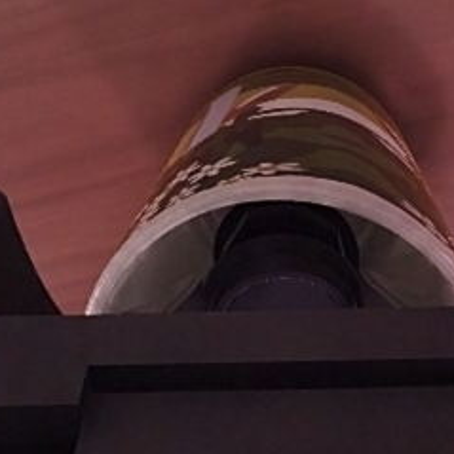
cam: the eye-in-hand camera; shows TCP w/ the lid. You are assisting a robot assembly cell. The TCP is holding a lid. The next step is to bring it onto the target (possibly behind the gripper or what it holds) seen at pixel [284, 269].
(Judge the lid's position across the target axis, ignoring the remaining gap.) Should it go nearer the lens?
Yes
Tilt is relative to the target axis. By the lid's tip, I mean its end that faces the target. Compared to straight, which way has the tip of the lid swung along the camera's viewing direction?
Toward the camera
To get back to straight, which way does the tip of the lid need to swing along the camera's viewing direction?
Away from the camera
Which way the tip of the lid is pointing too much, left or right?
It points too much to the left.
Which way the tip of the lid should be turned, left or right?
It should be turned to the right.
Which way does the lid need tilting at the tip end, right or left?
Right
